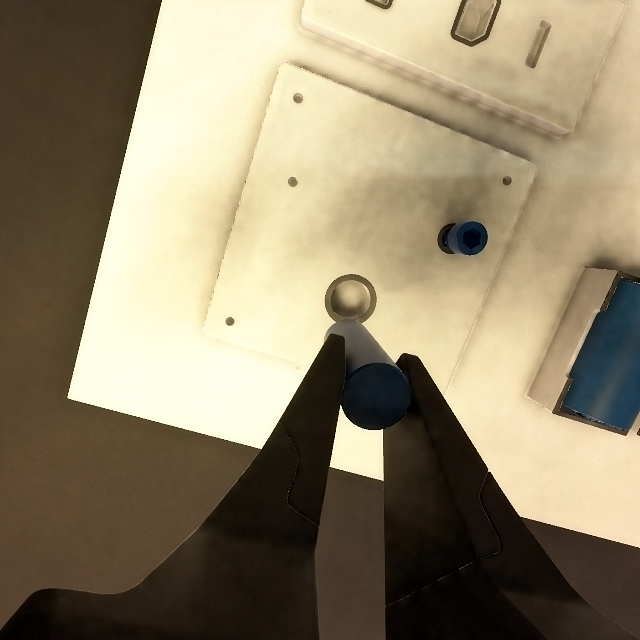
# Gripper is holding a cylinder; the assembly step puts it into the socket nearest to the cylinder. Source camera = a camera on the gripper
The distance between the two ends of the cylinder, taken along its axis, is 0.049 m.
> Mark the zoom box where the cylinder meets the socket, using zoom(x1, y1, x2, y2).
zoom(250, 240, 440, 430)
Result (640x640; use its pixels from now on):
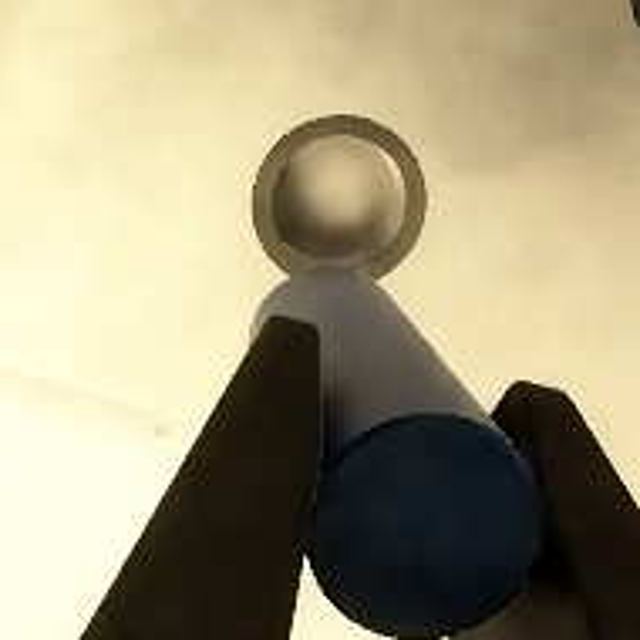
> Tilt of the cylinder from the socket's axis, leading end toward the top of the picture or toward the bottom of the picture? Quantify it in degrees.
0°
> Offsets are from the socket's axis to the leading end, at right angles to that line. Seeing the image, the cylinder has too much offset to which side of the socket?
The left
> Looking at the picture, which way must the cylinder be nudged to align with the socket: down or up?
Up
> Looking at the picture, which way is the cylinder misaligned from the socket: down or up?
Down
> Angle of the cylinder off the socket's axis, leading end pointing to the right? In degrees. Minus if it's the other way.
1
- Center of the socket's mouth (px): x=339, y=203
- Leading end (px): x=326, y=344
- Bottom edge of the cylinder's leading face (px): x=325, y=420
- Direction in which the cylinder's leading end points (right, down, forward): [-0.07, -0.20, 0.98]
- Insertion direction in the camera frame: [-0.08, -0.21, 0.97]
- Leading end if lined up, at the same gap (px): x=394, y=260
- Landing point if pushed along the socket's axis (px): x=285, y=271
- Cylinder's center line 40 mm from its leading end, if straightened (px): x=408, y=487
